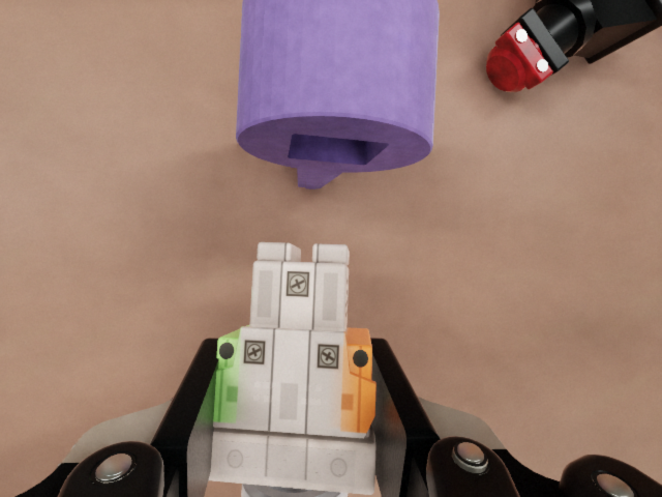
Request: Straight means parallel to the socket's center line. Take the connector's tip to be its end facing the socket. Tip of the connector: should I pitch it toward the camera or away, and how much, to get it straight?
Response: Toward, 4°
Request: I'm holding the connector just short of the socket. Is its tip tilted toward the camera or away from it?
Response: Away from the camera.
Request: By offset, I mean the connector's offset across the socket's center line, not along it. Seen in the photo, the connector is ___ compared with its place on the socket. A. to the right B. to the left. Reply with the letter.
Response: B
